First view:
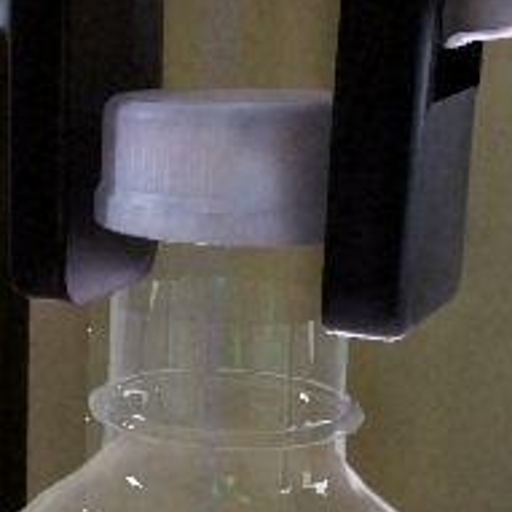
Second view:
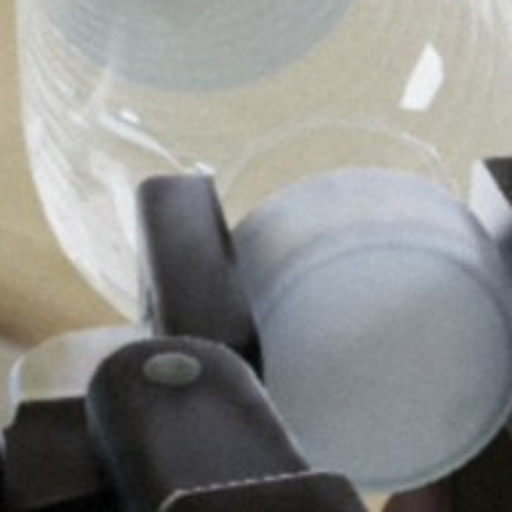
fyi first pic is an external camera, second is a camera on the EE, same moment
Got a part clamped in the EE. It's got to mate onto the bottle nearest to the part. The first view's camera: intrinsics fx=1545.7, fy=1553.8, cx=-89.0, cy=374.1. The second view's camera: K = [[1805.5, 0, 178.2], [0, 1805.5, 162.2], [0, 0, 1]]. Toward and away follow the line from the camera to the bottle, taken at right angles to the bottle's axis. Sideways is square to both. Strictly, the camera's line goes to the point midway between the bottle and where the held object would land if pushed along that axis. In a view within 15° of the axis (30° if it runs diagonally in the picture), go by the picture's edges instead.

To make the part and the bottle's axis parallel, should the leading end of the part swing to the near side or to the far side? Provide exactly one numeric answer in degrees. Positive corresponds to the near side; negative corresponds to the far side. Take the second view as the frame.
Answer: 0
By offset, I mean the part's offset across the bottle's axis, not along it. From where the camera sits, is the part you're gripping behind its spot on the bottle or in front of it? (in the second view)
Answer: In front
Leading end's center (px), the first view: [240, 222]
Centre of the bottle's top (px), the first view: [224, 394]
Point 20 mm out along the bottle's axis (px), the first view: [233, 198]
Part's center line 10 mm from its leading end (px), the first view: [245, 118]
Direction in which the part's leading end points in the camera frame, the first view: [0.01, 0.97, 0.25]
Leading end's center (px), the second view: [352, 307]
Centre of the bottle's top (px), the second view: [334, 242]
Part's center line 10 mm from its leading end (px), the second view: [374, 358]
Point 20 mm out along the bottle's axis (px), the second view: [372, 333]
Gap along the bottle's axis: 18 mm
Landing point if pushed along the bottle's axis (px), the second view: [319, 228]
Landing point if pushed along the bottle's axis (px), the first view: [231, 400]
